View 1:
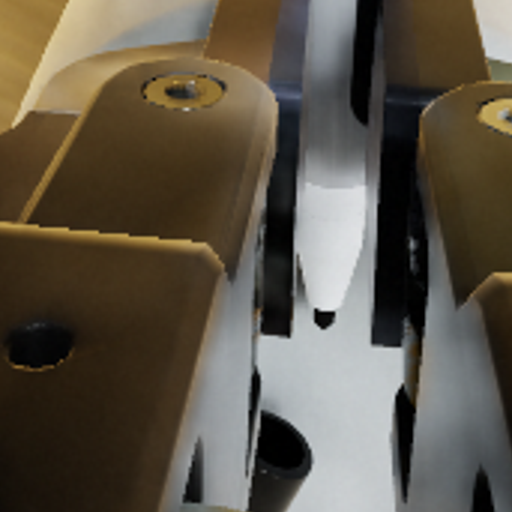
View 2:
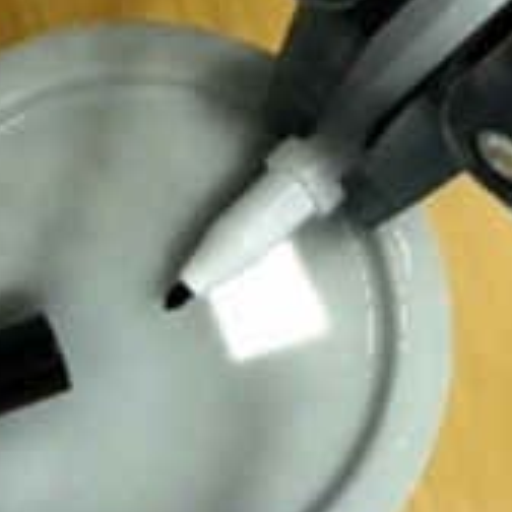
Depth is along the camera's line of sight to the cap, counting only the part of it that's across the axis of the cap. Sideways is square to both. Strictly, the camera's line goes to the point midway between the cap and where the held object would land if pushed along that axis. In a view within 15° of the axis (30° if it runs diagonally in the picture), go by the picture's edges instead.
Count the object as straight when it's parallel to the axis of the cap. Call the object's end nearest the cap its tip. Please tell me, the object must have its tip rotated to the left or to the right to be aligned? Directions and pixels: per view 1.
To the left.
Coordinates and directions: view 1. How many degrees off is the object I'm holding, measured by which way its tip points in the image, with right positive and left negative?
19.8°
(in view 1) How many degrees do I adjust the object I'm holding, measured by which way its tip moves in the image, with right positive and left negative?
-19.8°
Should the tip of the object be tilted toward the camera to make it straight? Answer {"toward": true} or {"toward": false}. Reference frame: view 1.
{"toward": true}
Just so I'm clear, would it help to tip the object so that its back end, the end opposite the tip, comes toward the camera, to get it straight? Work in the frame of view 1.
No
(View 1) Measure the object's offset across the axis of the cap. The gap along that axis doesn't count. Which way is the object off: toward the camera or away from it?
Away from the camera, 3 mm.
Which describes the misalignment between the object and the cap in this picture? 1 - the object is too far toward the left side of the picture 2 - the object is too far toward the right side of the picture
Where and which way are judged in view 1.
1
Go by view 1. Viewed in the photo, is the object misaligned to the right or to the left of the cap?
Left
